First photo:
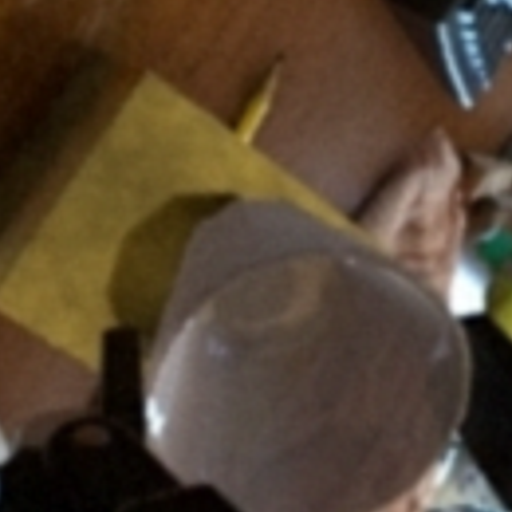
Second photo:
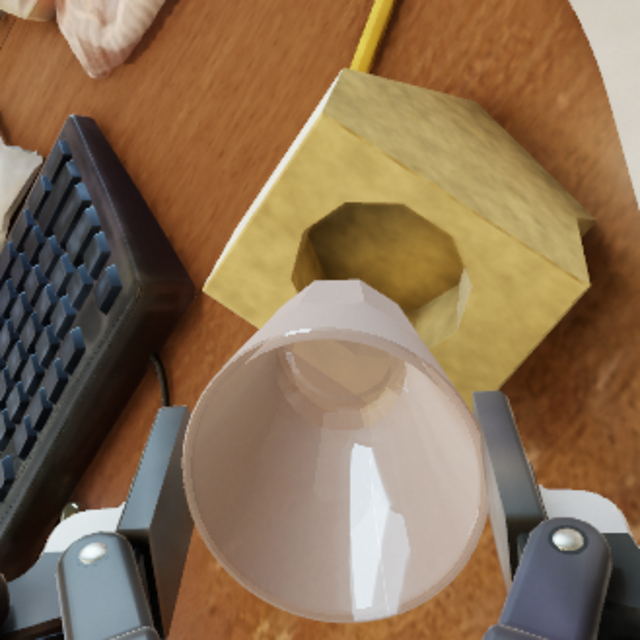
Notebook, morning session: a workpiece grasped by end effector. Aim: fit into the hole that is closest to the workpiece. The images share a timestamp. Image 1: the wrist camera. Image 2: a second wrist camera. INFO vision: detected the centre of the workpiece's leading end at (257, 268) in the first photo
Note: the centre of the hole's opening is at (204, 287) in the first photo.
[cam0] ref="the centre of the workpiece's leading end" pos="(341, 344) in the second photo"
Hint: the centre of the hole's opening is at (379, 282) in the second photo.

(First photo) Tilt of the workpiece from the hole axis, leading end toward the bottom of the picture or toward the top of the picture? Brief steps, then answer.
Leading end at (257, 268)
50 mm back along its center line: (303, 385)
If it were straight, that would be at (343, 341)
The difference has a component of 43.8 px toward the bottom of the picture
At about 5.32 px/mm, that's 43.8 / 5.32 = 8.2 mm
Its rear end leans asin(8.2 / 50) = 9° that way, so its leading end points toward the top of the picture
=> up
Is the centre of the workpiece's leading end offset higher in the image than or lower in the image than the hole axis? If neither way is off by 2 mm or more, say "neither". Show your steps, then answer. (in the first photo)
Leading end at (257, 268), hole at (204, 287)
Gap along the axis ≈ 16.1 mm
Pushed straight in, it lands at (237, 251)
Its miss has a component of 34.1 px toward the top of the picture
Scale that way ≈ 3.99 px/mm
Offset = 34.1 / 3.99 = 8.5 mm
=> higher
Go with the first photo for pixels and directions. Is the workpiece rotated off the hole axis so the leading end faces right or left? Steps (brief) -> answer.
Leading end at (257, 268)
50 mm back along its center line: (303, 385)
If it were straight, that would be at (343, 341)
The difference has a component of 34.6 px left
At about 5.25 px/mm, that's 34.6 / 5.25 = 6.6 mm
Its rear end leans asin(6.6 / 50) = 8° that way, so its leading end points right
=> right
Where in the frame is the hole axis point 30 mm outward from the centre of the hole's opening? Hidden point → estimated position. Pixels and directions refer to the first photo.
(239, 326)
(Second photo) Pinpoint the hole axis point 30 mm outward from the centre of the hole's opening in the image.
(364, 350)
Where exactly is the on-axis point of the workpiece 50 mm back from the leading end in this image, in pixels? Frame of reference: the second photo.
(334, 457)
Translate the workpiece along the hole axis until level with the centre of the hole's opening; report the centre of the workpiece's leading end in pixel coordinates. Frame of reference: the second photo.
(350, 308)
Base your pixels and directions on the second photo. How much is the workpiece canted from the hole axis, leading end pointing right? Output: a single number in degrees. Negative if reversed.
-5
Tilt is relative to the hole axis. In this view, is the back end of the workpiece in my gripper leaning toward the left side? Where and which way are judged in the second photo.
No
